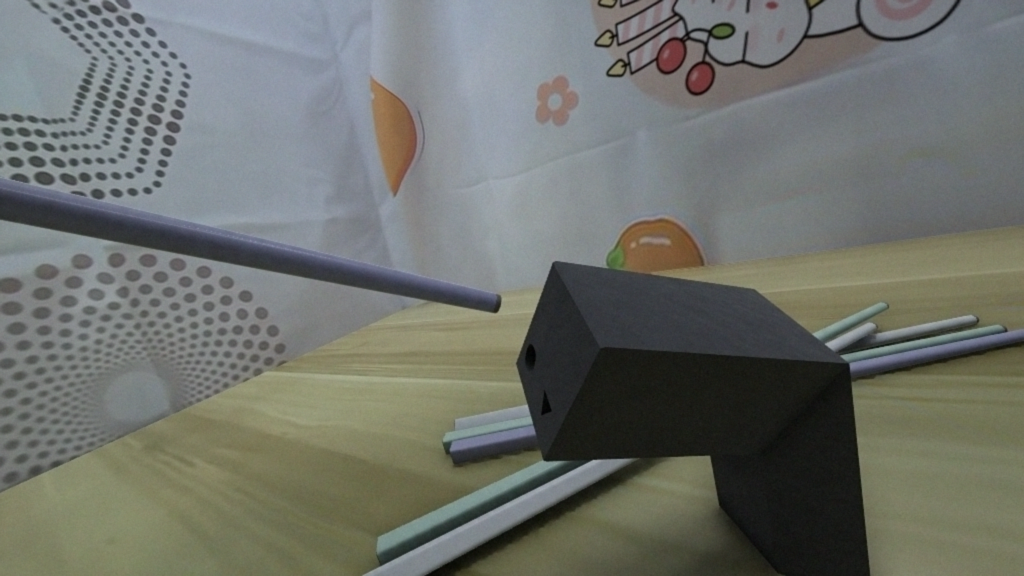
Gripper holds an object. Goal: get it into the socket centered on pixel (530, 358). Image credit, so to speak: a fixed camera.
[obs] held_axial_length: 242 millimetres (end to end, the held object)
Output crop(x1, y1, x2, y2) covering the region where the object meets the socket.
crop(360, 180, 630, 450)
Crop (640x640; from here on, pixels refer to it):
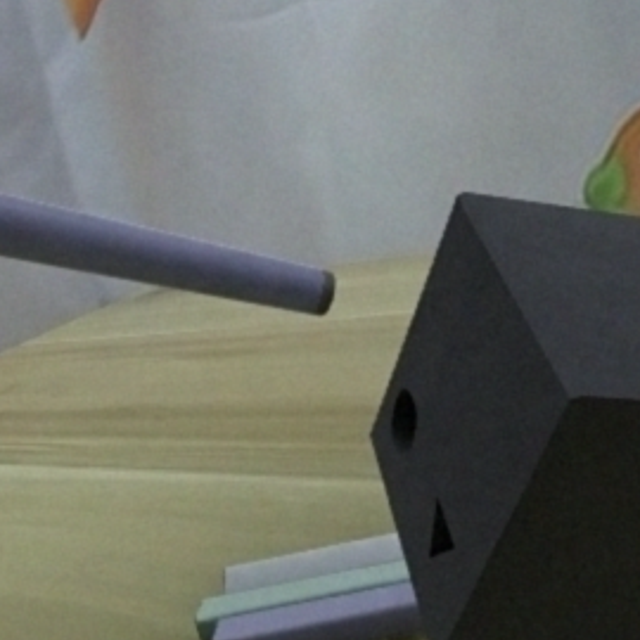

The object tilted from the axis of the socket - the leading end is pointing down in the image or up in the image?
down

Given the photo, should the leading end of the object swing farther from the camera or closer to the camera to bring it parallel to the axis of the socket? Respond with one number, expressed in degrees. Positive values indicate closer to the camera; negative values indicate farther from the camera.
2

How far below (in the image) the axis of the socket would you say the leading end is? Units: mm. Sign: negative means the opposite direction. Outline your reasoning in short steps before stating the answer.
Leading end at [328, 294], socket at [403, 423]
Gap along the axis ≈ 8.8 mm
Pushed straight in, it lands at [423, 303]
Its miss has a component of 120.6 px up in the image
Scale that way ≈ 11.21 px/mm
Offset = 120.6 / 11.21 = 10.8 mm
Answer: -10.8

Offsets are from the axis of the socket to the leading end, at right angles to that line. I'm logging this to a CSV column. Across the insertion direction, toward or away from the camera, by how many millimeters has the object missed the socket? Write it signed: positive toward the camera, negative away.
2.7

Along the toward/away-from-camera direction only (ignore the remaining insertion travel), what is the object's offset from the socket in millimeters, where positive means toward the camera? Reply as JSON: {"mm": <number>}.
{"mm": 2.7}

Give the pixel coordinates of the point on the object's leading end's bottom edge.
[324, 317]

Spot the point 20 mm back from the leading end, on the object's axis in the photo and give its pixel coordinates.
[91, 244]

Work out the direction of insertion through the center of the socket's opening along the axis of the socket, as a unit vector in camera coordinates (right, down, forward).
[0.95, 0.11, 0.30]

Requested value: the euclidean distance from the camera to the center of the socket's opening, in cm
8.2 cm

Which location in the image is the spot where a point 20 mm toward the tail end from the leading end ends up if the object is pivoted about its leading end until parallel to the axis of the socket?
[86, 270]

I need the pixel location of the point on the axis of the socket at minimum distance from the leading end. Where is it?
[310, 418]
